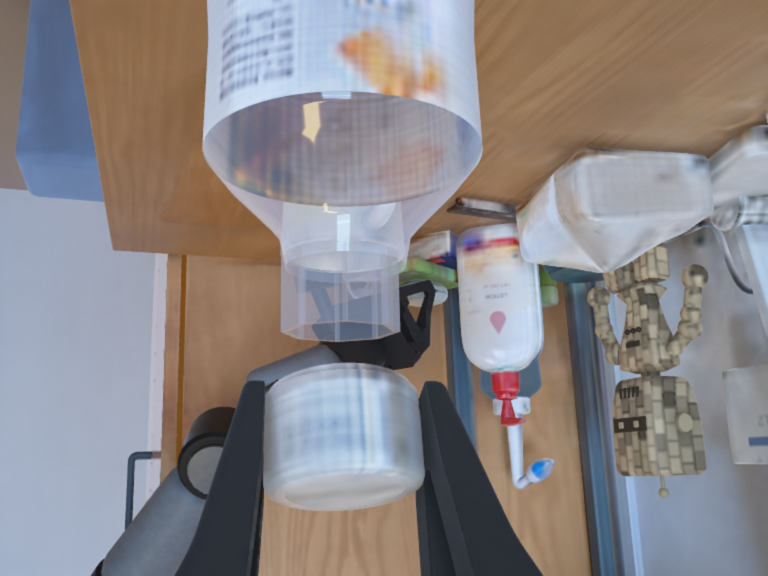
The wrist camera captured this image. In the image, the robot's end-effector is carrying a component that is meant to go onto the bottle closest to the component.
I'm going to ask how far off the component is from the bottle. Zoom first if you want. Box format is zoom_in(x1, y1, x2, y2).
zoom_in(160, 266, 470, 576)
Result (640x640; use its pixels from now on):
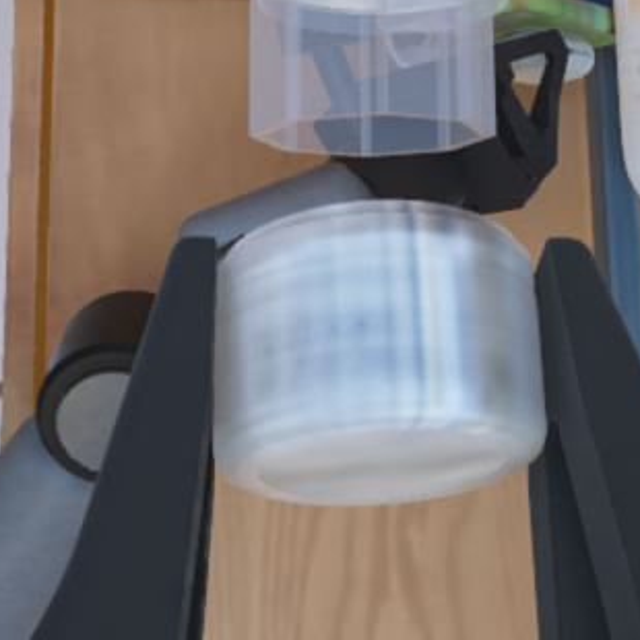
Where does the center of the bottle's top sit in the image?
(373,136)
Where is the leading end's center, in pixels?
(371,258)
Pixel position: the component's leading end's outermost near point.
(368,195)
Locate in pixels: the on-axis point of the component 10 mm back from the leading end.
(377,362)
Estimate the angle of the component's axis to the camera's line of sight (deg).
67
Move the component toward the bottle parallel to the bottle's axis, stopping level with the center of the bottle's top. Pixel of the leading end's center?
(369,124)
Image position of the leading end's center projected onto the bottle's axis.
(375,264)
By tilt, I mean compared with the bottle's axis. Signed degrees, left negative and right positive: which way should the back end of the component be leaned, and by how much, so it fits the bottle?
-2°
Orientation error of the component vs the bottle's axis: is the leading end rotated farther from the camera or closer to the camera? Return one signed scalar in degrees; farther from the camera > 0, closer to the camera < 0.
17
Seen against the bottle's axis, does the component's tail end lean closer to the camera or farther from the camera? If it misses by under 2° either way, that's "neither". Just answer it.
closer
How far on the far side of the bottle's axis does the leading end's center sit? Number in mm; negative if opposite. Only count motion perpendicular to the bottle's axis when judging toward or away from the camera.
-6.0
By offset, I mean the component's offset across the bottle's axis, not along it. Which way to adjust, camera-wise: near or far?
Far.
